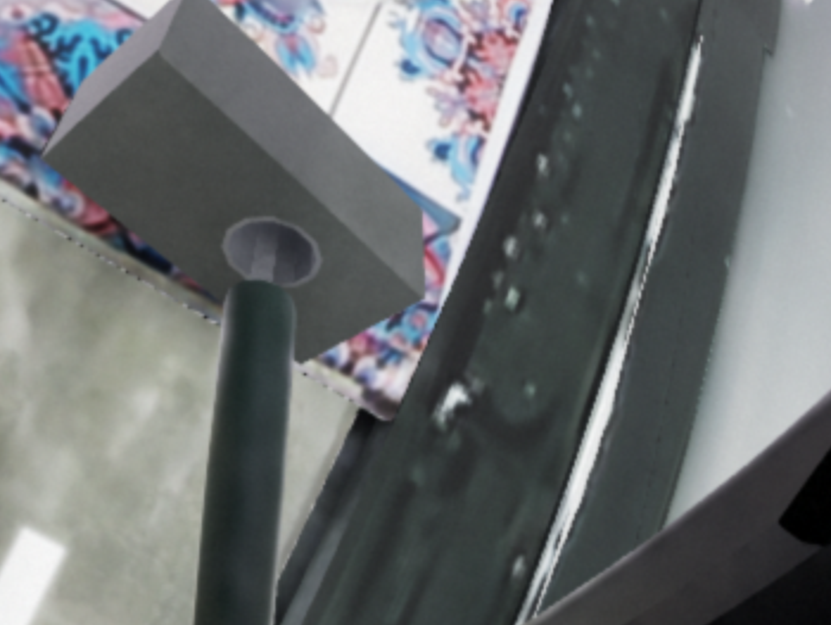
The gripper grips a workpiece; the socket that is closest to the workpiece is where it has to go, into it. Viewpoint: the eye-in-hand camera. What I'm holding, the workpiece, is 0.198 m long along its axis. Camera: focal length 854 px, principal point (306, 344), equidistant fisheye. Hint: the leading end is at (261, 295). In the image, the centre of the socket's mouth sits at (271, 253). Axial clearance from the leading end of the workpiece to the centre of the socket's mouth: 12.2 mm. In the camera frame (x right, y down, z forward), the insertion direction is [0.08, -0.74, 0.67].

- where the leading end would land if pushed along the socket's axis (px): (269, 251)
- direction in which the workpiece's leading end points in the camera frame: [0.02, -0.65, 0.76]

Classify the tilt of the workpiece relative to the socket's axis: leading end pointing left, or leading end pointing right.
left

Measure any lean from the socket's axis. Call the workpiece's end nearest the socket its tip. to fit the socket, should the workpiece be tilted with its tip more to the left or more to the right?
right
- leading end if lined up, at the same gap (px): (264, 297)
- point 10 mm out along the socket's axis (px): (266, 289)
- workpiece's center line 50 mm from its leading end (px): (242, 510)

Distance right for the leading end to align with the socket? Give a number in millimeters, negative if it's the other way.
+0.6
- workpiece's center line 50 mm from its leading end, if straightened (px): (224, 534)

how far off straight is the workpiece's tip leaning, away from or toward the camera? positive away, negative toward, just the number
+8°
